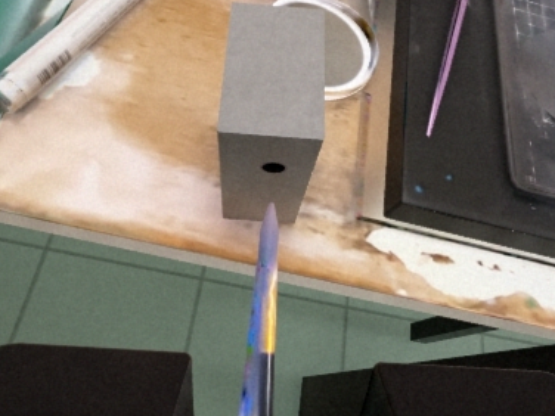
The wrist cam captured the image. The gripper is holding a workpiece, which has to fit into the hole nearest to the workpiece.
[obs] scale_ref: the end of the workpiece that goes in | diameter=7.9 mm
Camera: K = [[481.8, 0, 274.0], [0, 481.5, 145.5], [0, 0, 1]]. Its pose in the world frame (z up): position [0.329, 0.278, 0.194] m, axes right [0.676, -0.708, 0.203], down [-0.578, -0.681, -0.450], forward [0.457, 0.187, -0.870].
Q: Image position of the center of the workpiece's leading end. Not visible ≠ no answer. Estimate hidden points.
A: [271, 203]
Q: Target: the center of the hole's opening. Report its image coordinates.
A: [273, 167]
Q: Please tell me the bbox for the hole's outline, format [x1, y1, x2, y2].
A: [261, 162, 285, 172]
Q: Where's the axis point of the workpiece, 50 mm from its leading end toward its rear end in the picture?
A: [260, 353]
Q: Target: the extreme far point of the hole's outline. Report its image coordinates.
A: [273, 172]
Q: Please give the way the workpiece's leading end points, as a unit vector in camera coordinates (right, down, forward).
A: [0.06, -0.88, 0.46]
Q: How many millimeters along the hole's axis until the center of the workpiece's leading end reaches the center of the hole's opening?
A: 12 mm
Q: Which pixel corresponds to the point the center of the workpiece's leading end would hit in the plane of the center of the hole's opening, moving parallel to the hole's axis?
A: [273, 173]
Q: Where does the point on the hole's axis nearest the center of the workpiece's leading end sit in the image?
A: [271, 199]
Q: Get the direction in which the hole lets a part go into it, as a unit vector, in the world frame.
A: [0.75, 0.66, 0.00]
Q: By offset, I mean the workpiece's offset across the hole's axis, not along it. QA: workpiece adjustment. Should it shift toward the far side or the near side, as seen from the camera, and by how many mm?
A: Near side, 5 mm
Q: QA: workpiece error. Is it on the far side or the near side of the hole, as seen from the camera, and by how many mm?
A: Far side, 5 mm
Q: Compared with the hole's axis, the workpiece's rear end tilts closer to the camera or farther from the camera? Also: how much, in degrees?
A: 0°
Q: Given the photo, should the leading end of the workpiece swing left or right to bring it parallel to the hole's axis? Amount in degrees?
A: Left, 1°
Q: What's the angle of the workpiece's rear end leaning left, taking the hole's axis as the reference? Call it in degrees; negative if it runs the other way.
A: 1
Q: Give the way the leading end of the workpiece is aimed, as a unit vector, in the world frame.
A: [0.77, 0.64, 0.01]
